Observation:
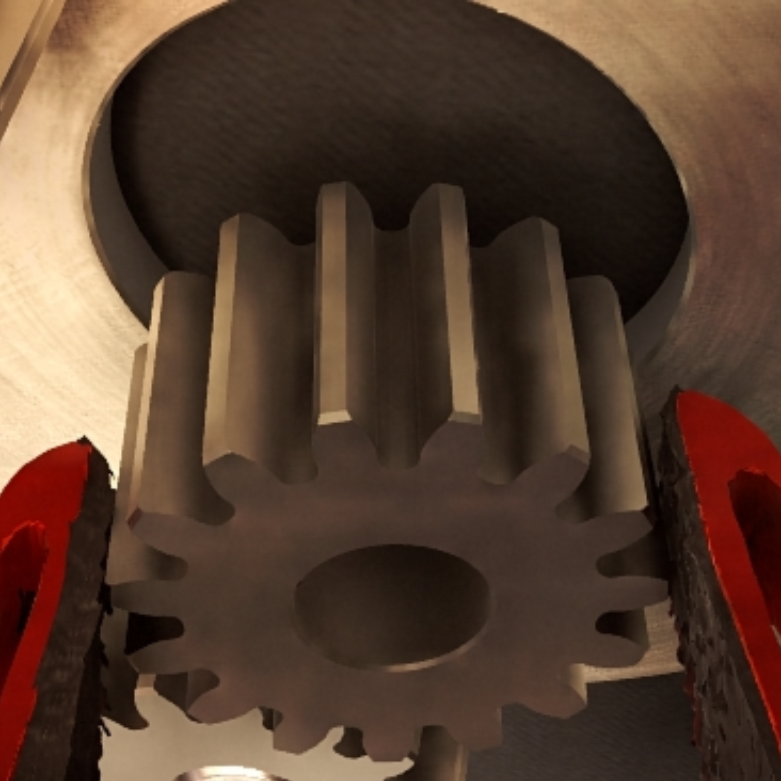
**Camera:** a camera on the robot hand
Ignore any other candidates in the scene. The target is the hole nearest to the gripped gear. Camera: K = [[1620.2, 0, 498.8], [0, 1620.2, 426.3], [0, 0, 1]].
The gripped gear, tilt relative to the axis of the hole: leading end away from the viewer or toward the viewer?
Away
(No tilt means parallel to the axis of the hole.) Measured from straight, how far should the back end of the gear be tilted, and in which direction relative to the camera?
5°, away from the camera
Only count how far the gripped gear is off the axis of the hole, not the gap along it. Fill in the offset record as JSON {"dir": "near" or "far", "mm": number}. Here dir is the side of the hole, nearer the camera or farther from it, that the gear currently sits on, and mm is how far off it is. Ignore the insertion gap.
{"dir": "far", "mm": 9.5}
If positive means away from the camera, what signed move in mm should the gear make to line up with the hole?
-9.5 mm
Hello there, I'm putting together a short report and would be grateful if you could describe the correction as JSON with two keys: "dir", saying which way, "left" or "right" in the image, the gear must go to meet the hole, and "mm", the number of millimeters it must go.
{"dir": "left", "mm": 2.0}
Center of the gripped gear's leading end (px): (386, 374)
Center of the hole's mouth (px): (387, 246)
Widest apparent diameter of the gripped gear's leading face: 496 px
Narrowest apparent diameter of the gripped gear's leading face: 354 px
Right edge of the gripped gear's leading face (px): (624, 396)
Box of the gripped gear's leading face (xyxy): [136, 177, 632, 532]
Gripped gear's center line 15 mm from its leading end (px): (390, 504)
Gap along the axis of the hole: 5.6 mm
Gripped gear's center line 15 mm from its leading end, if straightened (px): (360, 511)
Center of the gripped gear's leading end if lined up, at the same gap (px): (378, 293)
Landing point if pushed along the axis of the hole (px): (395, 327)
